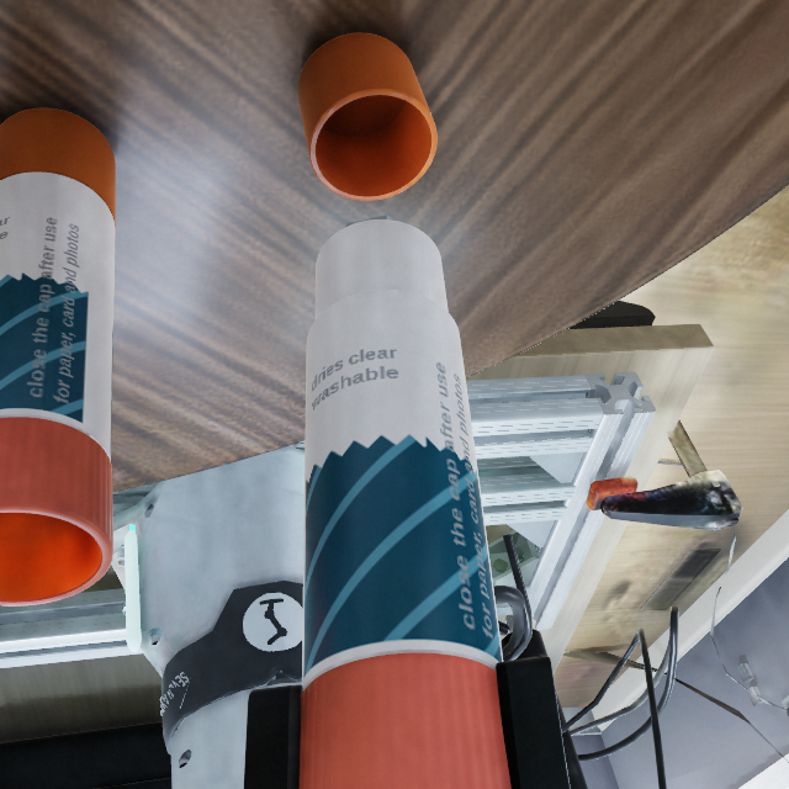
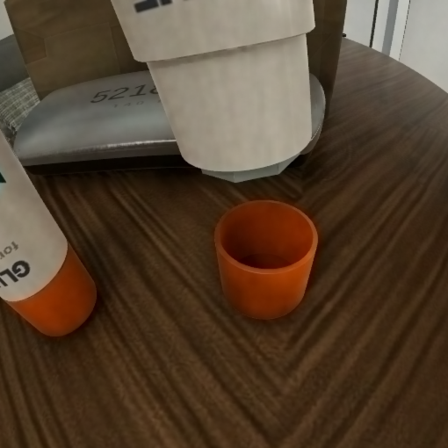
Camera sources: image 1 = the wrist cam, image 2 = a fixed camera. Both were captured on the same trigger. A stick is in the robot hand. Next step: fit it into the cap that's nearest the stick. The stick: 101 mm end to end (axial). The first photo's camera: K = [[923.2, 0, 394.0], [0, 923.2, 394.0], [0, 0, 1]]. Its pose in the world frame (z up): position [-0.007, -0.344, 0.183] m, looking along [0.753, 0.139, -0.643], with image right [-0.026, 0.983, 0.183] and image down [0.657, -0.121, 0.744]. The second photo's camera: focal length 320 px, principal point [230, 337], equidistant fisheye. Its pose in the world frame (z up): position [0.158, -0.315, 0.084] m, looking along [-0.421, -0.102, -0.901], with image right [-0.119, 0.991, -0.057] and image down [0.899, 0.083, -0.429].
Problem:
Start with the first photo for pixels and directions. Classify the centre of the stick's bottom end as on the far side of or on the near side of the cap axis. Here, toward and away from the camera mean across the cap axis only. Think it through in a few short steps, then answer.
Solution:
The first photo: leading end at [378, 254], cap at [374, 148]
The second photo: leading end at [248, 152], cap at [266, 232]
Let g be the gap along the axis, d the offset away from the first photo's camera, and s the offset to the right in the first photo
s ≈ -4.8 mm
In the first photo it looks 18.7 mm out along the axis: 0.58 g + 0.82 d + 0.02 s = 18.7
In the second photo it looks 15.0 mm out along the axis: 0.7 g - 0.7 d + 0.15 s = 15.0
Solving: g = 26.6 mm, d = 4.1 mm
=> far side
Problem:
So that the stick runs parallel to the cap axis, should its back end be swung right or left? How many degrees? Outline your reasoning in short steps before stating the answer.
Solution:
Leading end at [378, 254]
50 mm back along its center line: [390, 473]
If it were straight, that would be at [434, 467]
The difference has a component of 43.4 px left
At about 6.56 px/mm, that's 43.4 / 6.56 = 6.6 mm
Its back end leans asin(6.6 / 50) = 8° that way, so its leading end points right
=> right, 8 degrees
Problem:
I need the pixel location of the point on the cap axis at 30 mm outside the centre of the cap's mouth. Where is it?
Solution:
[401, 242]
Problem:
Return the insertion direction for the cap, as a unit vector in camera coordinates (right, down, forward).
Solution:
[-0.18, -0.74, 0.64]
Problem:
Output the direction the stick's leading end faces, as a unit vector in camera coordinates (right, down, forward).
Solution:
[-0.05, -0.76, 0.64]
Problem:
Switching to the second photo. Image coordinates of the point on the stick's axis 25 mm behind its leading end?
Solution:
[219, 22]
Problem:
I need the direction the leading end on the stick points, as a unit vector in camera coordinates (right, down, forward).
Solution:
[0.19, 0.42, 0.89]
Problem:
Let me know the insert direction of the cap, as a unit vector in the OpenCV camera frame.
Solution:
[0.06, 0.43, 0.90]
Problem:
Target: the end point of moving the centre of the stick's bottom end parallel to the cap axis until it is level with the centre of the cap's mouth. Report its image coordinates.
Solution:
[249, 246]
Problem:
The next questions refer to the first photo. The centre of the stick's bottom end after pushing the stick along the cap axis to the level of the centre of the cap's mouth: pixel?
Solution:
[355, 170]
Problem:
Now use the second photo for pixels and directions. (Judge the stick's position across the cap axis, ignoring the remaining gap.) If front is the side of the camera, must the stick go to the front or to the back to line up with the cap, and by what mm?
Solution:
To the back, 4.9 mm.
